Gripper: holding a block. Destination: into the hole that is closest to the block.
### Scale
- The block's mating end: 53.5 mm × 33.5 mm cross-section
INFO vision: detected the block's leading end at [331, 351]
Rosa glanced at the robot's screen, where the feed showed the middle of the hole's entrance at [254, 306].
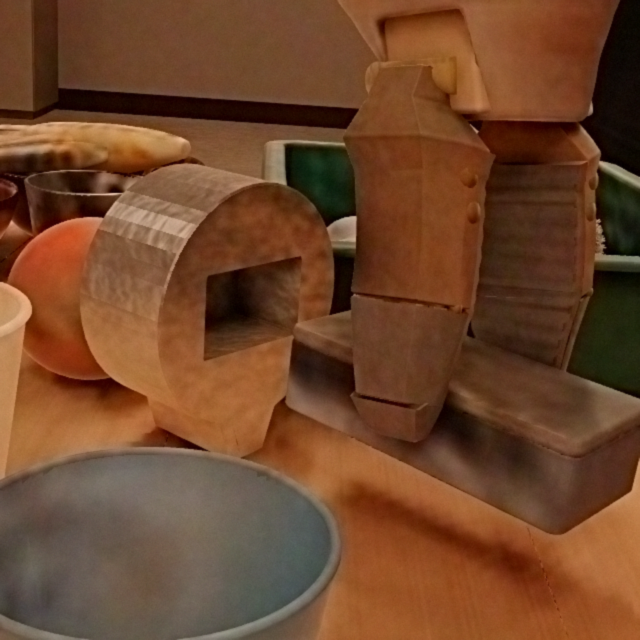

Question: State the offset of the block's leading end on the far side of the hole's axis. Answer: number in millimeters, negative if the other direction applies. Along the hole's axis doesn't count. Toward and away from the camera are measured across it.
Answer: +13.7

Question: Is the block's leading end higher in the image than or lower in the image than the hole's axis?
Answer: lower

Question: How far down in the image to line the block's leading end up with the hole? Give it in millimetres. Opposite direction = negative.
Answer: -6.8

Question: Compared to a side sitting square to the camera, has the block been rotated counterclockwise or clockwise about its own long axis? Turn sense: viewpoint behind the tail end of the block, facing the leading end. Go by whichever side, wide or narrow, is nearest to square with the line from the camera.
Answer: counterclockwise

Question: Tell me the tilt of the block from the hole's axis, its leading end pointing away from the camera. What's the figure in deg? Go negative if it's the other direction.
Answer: 0

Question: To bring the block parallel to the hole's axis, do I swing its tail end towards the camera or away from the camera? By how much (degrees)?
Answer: 0°

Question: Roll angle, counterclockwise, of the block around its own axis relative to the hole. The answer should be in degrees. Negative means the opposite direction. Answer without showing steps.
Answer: -1

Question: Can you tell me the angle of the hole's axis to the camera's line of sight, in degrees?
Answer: 49

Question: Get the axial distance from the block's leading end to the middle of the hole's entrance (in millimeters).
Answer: 34.3

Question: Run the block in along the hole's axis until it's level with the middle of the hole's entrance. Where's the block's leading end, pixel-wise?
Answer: [269, 329]

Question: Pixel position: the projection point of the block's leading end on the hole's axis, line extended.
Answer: [317, 328]
